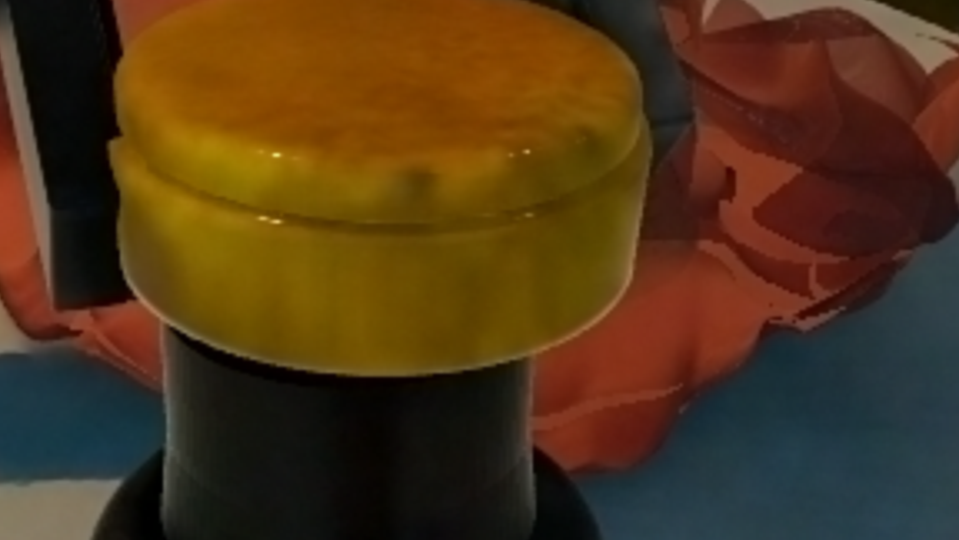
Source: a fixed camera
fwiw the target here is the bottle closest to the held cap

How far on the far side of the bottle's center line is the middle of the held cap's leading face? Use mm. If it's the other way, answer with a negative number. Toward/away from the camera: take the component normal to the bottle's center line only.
-5.7
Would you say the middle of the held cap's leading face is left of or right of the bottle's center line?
Right
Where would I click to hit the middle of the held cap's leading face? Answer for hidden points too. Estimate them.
[380, 242]
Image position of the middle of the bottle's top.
[350, 288]
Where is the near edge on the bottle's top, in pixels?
[348, 389]
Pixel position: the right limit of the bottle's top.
[539, 289]
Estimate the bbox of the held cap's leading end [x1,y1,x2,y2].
[120, 139, 633, 376]
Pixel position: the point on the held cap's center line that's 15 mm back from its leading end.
[382, 61]
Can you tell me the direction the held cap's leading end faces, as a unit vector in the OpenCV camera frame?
[-0.06, 0.85, 0.52]
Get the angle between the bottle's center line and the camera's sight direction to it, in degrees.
62 deg
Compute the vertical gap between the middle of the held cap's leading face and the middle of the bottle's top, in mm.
7.2 mm
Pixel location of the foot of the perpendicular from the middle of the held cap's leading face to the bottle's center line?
[350, 210]
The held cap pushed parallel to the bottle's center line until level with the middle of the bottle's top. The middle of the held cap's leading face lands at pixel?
[380, 322]
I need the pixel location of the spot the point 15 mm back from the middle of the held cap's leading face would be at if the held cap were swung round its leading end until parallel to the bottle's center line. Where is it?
[381, 60]
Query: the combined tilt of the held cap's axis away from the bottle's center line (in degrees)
0 deg
